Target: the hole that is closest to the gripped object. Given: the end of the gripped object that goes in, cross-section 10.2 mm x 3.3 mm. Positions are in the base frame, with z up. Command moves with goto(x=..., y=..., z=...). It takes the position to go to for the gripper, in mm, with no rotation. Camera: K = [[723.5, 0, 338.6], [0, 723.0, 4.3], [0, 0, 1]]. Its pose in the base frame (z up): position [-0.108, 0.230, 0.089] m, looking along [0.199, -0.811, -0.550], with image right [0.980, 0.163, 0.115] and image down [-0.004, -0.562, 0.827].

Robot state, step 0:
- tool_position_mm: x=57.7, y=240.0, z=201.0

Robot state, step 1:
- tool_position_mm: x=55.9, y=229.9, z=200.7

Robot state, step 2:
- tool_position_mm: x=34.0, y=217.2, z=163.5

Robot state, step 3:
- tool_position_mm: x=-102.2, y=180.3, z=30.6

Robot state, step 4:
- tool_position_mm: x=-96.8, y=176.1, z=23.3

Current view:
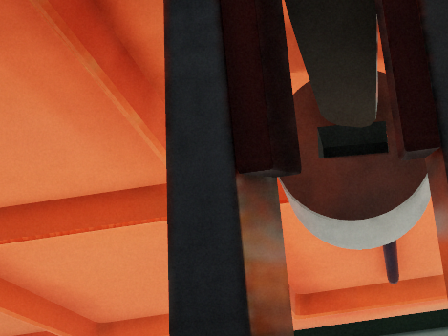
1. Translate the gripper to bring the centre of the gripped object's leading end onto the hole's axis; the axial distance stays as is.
goto(x=-97.2, y=176.0, z=23.3)
